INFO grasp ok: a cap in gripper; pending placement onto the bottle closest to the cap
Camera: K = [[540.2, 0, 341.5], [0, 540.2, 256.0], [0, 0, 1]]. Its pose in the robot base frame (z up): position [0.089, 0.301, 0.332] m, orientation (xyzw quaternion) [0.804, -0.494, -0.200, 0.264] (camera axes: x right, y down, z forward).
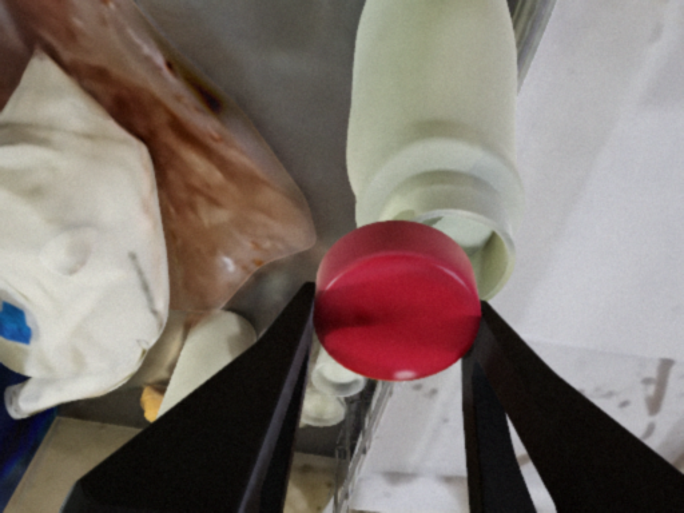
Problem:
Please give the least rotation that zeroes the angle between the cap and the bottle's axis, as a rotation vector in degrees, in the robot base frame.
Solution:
[2, -4, 0]
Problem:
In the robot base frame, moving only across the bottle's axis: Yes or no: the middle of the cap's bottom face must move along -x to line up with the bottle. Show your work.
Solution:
Move right ≈ 12.8 mm, along [0.56, -0.83, 0.00]
Move farther from the camera ≈ -2.7 mm, along [-0.83, -0.56, 0.00]
x: 12.8 × 0.56 + -2.7 × -0.83 = 9.4 mm
So: no
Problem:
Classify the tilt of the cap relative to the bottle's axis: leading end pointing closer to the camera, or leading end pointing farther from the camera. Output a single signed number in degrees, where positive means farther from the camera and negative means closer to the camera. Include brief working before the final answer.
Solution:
If it were straight, the cap would be seen about 42° from end-on
It's seen about 37° from end-on
Its tail end leans 42 - 37 = 5° closer to the camera, so its leading end points farther from the camera
So: 5
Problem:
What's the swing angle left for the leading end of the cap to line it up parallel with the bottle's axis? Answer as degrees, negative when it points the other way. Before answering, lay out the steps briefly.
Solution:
Leading end at (394, 287)
10 mm back along its center line: (395, 314)
If it were straight, that would be at (395, 316)
The difference has a component of 0.6 px right
At about 4.38 px/mm, that's 0.6 / 4.38 = 0.1 mm
Its tail end leans asin(0.1 / 10) = 1° that way, so its leading end points left
So: -1
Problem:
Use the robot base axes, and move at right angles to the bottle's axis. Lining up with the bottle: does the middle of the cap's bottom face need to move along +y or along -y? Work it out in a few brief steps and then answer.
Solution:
Move right ≈ 12.8 mm, along [0.56, -0.83, 0.00]
Move farther from the camera ≈ -2.7 mm, along [-0.83, -0.56, 0.00]
y: 12.8 × -0.83 + -2.7 × -0.56 = -9.1 mm
So: -y
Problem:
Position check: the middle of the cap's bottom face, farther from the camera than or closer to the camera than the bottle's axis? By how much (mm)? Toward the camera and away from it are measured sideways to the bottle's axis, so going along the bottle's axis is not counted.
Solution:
2.7 mm farther
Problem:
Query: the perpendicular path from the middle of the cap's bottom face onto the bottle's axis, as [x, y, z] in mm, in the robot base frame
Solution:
[9.4, -9.1, 0.0]
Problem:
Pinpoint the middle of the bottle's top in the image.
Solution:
(446, 266)
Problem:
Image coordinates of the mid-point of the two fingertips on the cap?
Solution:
(391, 309)
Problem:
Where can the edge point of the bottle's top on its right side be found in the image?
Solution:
(516, 261)
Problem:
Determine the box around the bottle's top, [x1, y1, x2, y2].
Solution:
[377, 209, 516, 315]
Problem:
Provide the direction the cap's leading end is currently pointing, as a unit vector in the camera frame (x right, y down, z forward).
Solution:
[0.06, -0.55, 0.83]
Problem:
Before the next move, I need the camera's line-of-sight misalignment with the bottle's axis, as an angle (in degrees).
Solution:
40
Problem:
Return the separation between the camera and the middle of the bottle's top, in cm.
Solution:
13.4 cm
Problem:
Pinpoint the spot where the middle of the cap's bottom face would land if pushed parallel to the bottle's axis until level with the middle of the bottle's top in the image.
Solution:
(394, 278)
